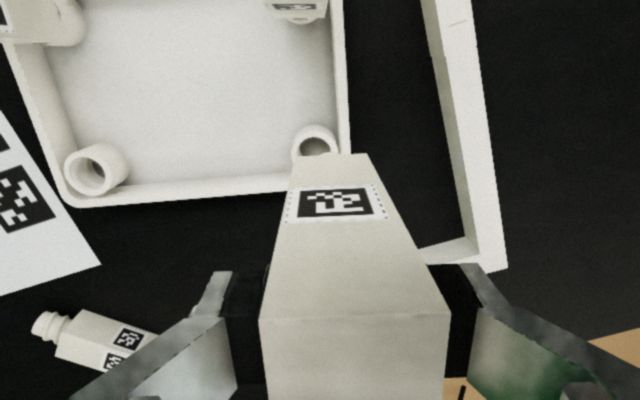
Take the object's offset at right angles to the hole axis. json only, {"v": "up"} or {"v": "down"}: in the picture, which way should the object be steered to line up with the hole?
{"v": "down"}
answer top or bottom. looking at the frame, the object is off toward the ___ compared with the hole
top
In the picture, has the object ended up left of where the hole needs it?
No
